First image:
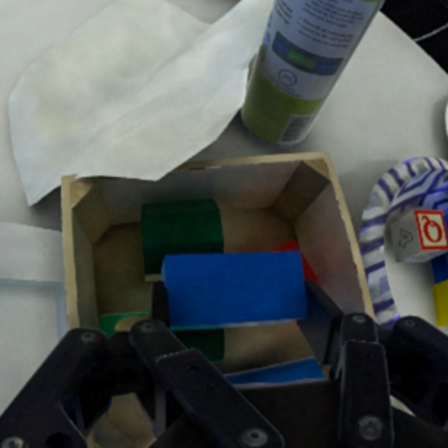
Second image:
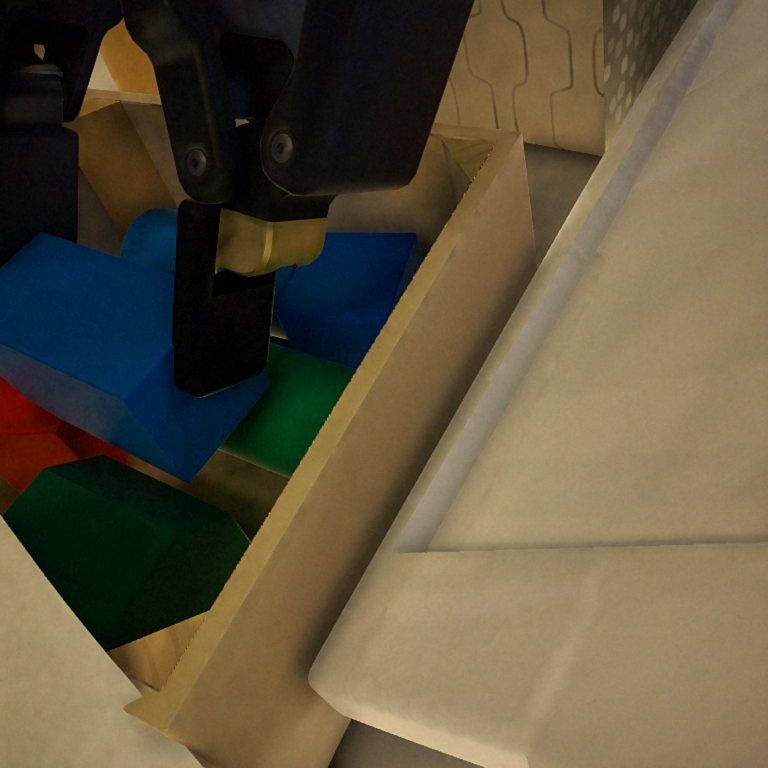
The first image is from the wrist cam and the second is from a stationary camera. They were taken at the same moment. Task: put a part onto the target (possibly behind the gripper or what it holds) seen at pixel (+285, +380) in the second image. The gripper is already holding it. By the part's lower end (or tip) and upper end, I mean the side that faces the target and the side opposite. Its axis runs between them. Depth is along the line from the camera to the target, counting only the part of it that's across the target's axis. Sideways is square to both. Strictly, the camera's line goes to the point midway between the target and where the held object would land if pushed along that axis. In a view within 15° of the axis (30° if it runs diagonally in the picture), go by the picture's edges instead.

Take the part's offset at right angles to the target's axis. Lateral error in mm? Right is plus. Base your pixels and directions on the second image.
-28.3 mm

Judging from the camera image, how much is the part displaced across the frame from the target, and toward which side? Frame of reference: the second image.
28.3 mm toward the left

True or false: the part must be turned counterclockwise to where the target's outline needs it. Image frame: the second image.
True

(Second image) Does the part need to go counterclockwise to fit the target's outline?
Yes

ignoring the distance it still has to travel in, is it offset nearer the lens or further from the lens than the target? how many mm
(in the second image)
further from the lens, 19.6 mm

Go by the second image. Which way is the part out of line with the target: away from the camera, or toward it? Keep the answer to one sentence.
It is out of line away from the camera.
